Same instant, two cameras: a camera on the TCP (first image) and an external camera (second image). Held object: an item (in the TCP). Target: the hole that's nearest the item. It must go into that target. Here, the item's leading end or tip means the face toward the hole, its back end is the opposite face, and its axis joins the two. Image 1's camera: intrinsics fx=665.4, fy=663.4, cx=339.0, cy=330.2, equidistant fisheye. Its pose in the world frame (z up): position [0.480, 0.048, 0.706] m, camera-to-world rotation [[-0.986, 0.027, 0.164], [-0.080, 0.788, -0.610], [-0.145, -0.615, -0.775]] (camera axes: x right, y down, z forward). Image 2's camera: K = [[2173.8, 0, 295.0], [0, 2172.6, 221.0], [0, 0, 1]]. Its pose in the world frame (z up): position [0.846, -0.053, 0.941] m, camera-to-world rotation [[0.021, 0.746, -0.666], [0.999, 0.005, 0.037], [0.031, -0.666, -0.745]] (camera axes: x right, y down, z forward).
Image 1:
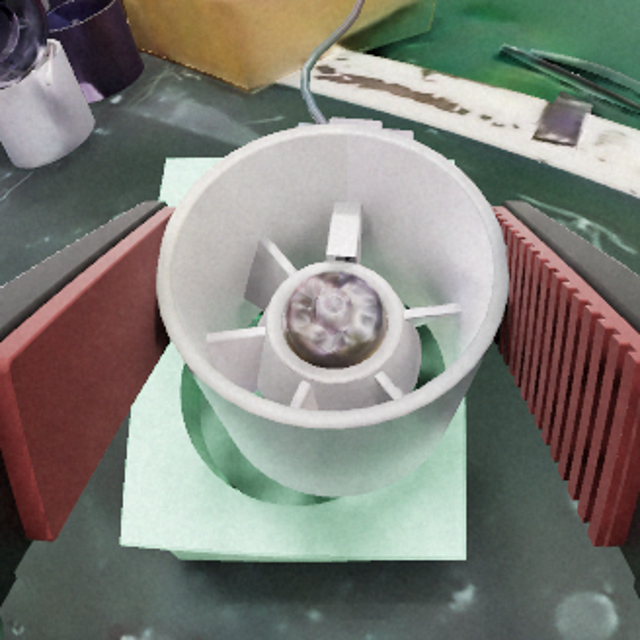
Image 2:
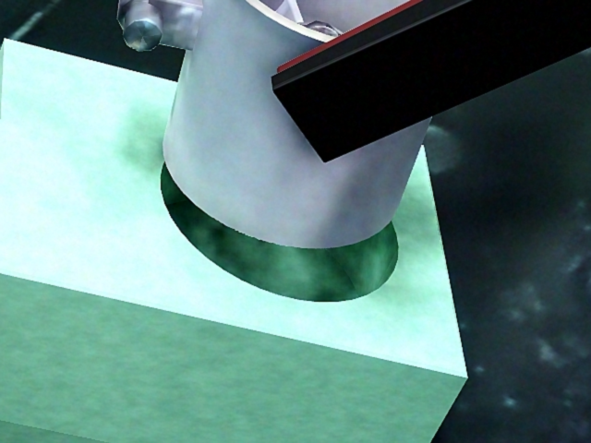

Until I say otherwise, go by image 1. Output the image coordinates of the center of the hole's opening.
(296, 386)
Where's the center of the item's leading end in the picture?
(337, 379)
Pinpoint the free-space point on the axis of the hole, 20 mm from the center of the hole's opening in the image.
(288, 363)
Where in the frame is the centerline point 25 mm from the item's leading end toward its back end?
(335, 334)
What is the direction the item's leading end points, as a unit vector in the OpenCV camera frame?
[0.01, 0.42, 0.91]
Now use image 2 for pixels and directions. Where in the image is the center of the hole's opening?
(280, 212)
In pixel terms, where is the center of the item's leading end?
(282, 168)
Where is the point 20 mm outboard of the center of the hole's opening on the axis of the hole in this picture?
(312, 146)
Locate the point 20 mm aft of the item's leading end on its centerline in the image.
(303, 99)
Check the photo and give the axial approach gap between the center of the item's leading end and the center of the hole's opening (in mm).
4.9
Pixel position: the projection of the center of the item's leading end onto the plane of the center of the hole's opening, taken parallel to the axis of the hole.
(274, 183)
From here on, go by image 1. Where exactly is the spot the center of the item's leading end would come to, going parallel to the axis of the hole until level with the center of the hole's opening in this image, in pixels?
(337, 384)
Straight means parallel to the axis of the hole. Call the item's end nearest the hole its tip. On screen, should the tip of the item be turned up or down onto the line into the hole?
up
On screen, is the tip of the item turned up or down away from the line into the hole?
down
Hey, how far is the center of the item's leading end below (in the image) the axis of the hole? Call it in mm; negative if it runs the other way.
-0.5
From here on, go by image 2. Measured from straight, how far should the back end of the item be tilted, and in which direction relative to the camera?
2°, away from the camera
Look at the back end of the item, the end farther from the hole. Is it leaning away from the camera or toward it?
Toward it
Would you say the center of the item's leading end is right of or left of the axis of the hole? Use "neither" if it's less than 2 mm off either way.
Left
